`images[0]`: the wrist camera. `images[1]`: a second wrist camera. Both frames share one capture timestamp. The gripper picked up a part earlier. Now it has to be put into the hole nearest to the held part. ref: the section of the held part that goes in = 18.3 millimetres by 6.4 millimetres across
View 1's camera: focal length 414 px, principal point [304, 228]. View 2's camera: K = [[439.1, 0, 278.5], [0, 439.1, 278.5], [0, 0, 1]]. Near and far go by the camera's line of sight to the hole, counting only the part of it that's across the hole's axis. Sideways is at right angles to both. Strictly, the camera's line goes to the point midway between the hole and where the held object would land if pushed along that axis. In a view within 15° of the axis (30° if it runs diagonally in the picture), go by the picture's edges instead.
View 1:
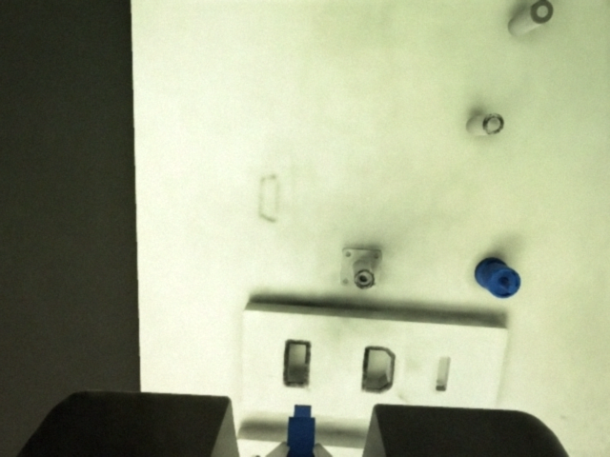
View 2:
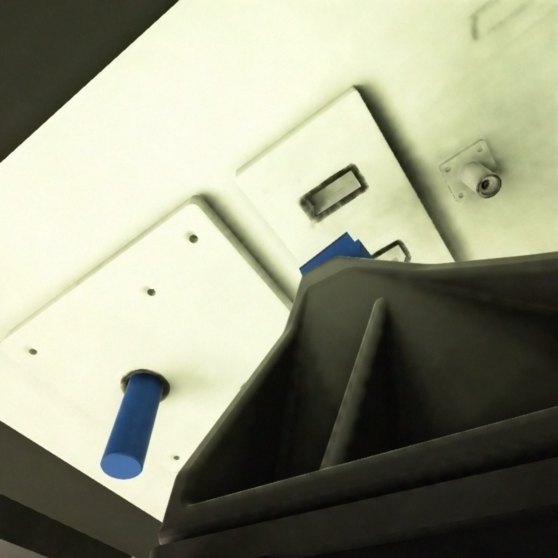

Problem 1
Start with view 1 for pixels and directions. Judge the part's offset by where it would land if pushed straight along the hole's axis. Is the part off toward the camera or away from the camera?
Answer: away from the camera
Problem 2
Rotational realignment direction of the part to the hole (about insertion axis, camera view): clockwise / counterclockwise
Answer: clockwise
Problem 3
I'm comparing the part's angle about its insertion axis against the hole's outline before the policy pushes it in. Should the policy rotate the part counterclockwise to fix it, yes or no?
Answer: No.
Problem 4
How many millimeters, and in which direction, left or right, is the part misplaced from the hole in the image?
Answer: 4.7 mm, right
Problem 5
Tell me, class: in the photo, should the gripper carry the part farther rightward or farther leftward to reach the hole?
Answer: It should carry it farther leftward.
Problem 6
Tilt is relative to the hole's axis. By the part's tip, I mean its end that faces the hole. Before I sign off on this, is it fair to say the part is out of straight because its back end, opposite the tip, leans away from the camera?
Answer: No
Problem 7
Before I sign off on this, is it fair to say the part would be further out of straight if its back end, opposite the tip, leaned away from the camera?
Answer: No
